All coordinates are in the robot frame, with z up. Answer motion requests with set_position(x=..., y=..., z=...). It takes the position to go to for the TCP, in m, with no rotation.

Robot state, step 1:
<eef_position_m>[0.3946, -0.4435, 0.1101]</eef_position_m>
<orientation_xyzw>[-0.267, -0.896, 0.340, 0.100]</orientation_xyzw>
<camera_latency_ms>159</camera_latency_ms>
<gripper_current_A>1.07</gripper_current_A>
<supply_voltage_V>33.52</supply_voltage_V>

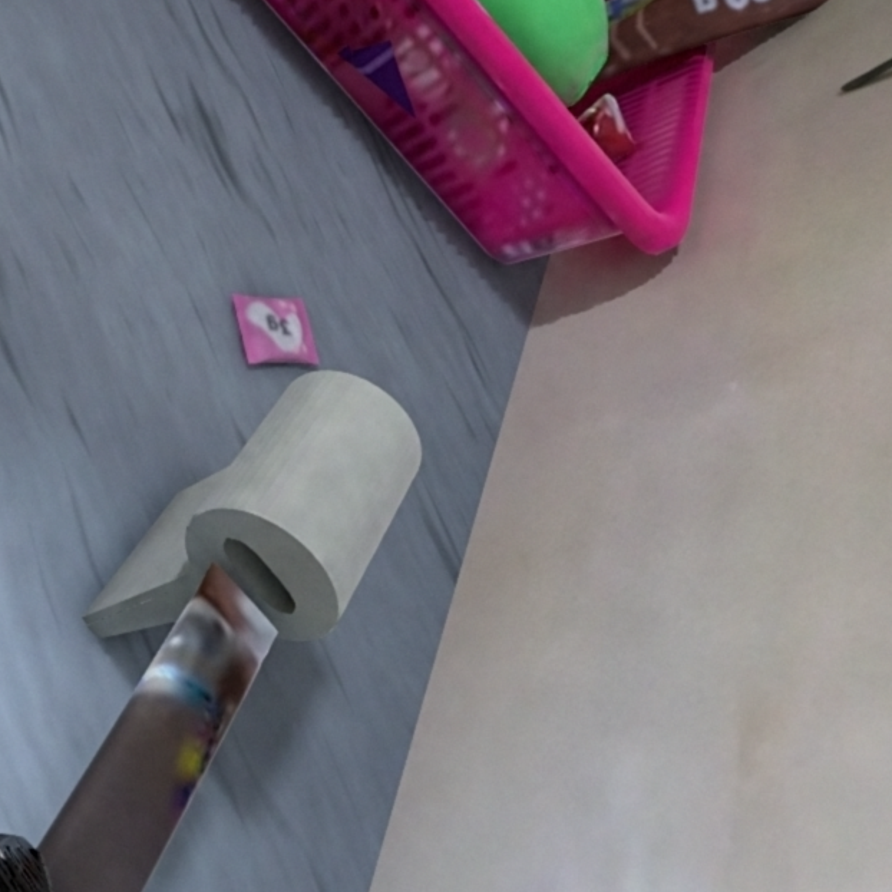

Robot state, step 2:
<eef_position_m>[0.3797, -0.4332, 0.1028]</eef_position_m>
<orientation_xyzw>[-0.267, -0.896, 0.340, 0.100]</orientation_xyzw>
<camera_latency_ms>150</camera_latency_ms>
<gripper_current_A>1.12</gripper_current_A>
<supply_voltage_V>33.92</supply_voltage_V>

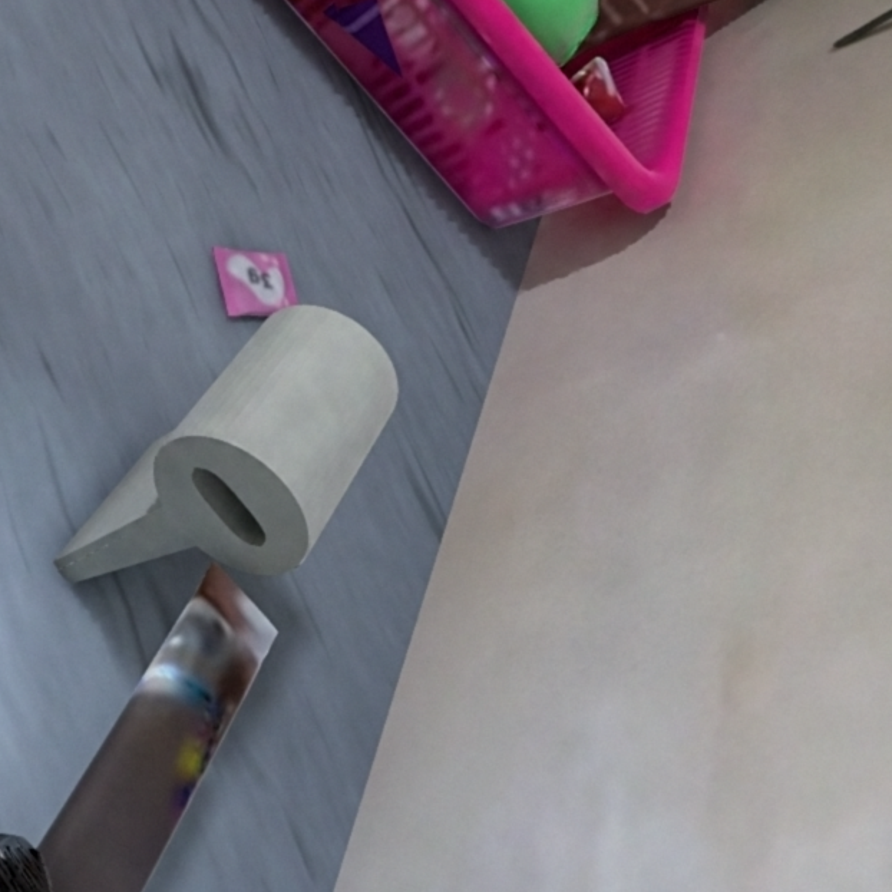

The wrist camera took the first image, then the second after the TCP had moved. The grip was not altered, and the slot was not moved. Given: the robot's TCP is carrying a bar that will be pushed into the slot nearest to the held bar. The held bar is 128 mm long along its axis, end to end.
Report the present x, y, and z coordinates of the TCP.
[0.3797, -0.4332, 0.1028]
